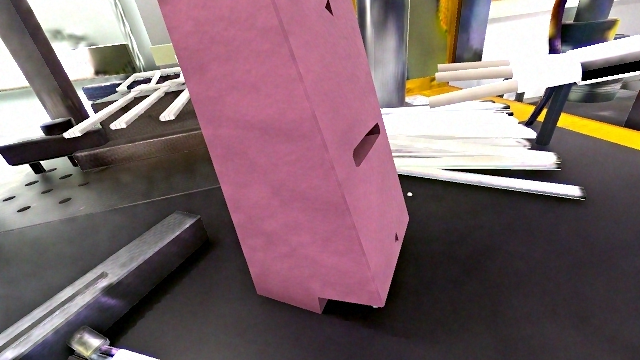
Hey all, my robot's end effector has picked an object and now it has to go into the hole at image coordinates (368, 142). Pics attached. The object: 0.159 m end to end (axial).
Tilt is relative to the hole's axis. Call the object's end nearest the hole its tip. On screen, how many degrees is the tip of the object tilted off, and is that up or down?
2°, up
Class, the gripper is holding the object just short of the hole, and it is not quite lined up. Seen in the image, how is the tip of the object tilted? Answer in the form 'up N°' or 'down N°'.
up 2°
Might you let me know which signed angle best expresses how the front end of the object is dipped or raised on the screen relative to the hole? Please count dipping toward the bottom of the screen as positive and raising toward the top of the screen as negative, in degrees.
-2°
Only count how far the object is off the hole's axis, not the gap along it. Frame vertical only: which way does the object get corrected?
Toward the bottom
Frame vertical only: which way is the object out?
Toward the top
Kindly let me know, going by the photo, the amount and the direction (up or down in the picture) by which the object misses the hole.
Up, 10.1 mm
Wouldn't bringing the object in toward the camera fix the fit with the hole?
No
